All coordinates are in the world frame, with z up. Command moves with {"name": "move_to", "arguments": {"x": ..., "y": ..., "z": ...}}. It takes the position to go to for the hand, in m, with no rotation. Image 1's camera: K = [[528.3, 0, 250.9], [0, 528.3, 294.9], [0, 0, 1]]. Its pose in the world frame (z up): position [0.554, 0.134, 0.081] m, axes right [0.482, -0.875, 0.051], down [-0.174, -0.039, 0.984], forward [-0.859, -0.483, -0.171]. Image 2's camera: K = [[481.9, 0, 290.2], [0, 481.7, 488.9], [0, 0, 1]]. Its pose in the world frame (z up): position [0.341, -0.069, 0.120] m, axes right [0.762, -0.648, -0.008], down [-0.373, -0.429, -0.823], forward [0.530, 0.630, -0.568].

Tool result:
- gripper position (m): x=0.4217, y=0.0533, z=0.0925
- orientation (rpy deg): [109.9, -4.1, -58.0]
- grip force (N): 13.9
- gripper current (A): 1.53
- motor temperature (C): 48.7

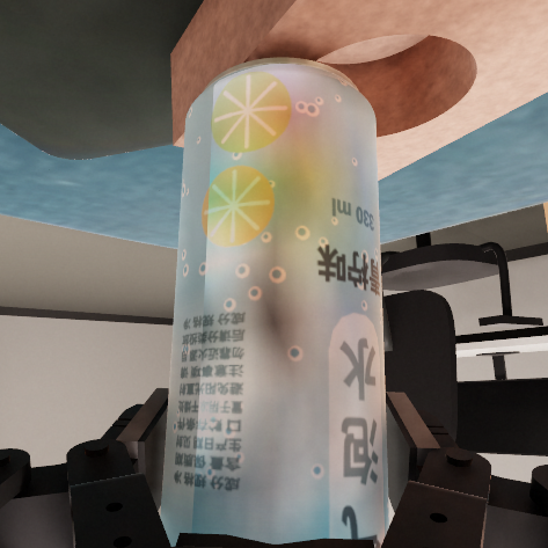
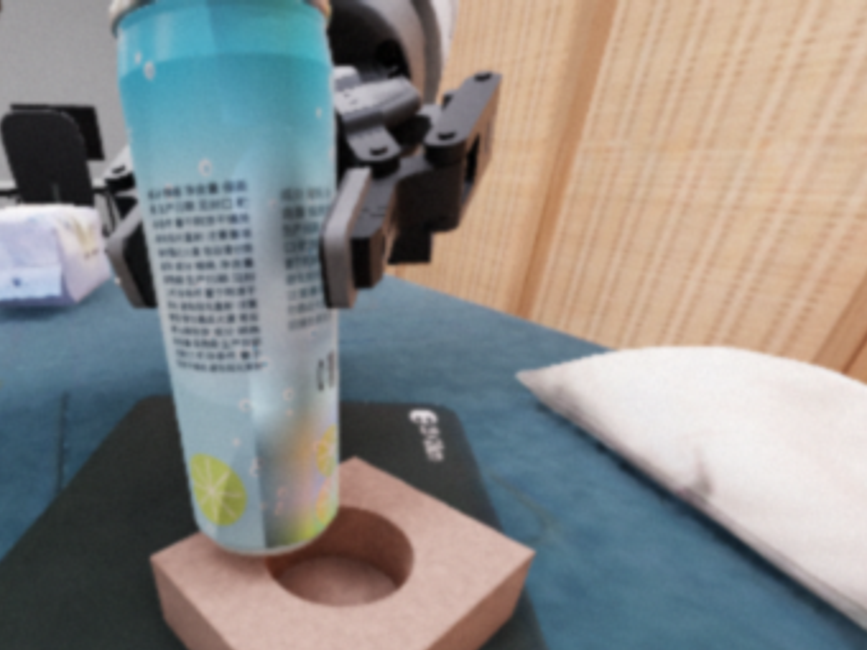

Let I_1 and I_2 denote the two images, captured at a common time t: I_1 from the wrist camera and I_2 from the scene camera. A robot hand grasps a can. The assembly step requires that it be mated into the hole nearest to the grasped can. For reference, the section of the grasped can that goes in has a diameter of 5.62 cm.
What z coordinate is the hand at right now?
0.0925
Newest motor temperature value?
48.7 C
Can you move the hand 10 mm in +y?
{"name": "move_to", "arguments": {"x": 0.4217, "y": 0.0633, "z": 0.0925}}
